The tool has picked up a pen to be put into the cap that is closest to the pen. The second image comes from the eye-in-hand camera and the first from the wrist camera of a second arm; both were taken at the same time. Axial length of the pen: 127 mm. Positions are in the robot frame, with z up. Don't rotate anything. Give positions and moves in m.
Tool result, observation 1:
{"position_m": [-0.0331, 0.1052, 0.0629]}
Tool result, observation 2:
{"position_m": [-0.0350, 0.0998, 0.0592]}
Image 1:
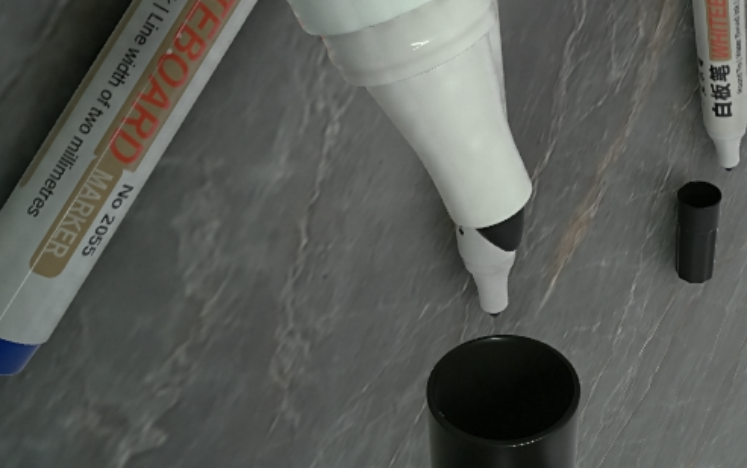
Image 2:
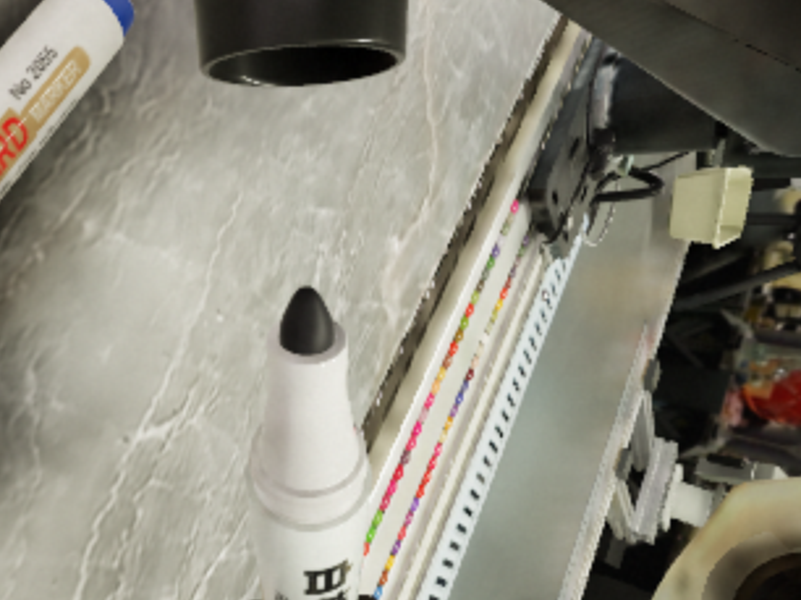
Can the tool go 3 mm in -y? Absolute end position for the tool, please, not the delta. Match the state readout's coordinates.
[-0.0350, 0.0968, 0.0592]

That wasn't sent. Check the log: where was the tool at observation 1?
[-0.0331, 0.1052, 0.0629]
